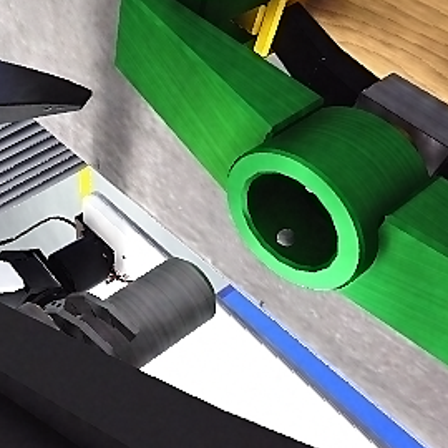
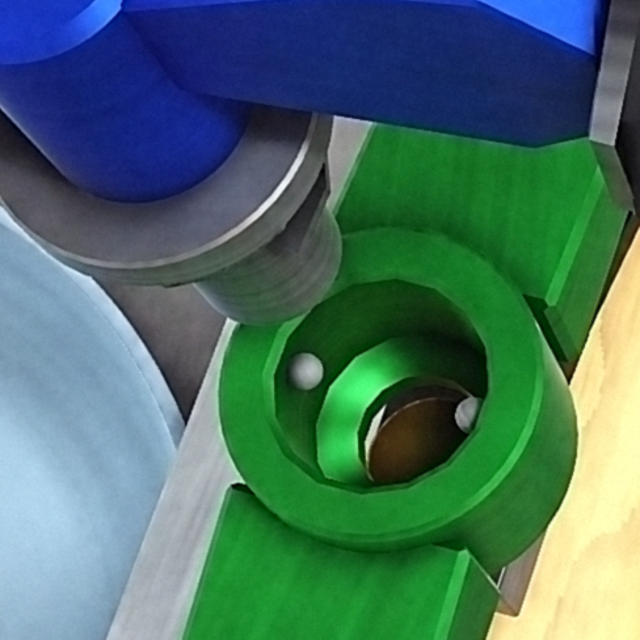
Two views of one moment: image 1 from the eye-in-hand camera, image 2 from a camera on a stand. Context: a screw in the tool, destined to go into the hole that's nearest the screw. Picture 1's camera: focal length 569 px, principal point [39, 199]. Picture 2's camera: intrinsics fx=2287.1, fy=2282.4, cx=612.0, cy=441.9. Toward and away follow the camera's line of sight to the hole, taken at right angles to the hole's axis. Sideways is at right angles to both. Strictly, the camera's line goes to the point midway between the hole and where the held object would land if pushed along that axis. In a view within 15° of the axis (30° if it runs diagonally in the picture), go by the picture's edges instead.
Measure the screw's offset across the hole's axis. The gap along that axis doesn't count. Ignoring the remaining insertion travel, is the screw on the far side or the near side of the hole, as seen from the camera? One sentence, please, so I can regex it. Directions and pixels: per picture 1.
It is on the near side.
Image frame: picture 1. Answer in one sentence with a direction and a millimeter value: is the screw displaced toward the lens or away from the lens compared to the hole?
It is displaced 2.9 mm toward the lens.
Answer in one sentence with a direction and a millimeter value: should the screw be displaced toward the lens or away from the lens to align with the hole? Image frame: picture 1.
It should be displaced 2.9 mm away from the lens.
